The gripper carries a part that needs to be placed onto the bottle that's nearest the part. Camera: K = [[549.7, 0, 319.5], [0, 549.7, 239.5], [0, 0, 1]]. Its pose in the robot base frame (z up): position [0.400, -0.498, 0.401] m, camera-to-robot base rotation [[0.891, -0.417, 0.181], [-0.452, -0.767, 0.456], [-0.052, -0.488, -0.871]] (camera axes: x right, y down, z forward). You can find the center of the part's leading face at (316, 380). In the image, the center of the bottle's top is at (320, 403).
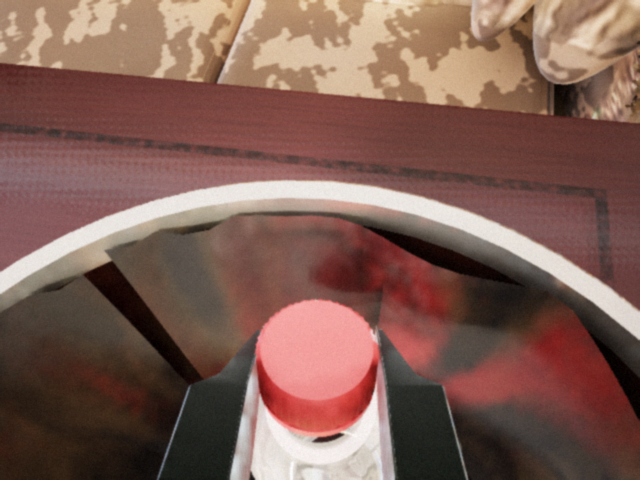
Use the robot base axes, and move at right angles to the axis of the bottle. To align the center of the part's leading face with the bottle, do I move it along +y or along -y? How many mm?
2 mm -y

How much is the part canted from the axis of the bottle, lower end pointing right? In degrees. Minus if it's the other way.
-3

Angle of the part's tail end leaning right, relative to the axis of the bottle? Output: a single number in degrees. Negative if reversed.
3

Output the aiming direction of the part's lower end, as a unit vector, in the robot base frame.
[-0.14, -0.15, -0.98]

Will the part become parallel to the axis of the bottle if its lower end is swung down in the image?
no

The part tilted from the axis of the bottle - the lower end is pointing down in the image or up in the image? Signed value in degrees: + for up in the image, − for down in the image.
-12

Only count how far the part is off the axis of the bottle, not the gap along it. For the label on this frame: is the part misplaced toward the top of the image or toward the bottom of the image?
Top

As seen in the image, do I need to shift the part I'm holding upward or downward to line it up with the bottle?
downward

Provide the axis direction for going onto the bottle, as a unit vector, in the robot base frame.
[0.00, 0.00, -1.00]

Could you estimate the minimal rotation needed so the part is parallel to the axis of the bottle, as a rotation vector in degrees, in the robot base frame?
[9, -8, 0]

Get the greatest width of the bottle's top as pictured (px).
114

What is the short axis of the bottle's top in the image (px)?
110

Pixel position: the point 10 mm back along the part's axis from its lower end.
(316, 362)

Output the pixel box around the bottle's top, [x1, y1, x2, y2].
[265, 349, 376, 462]

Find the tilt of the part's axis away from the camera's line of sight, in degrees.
27

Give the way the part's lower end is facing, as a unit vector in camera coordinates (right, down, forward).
[0.00, 0.65, 0.76]

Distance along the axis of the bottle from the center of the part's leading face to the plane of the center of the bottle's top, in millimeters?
Hard to tell when looking along the axis: roughly 8 to 25 mm. A look from the side would help.

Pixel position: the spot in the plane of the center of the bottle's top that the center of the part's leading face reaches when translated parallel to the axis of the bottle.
(320, 395)
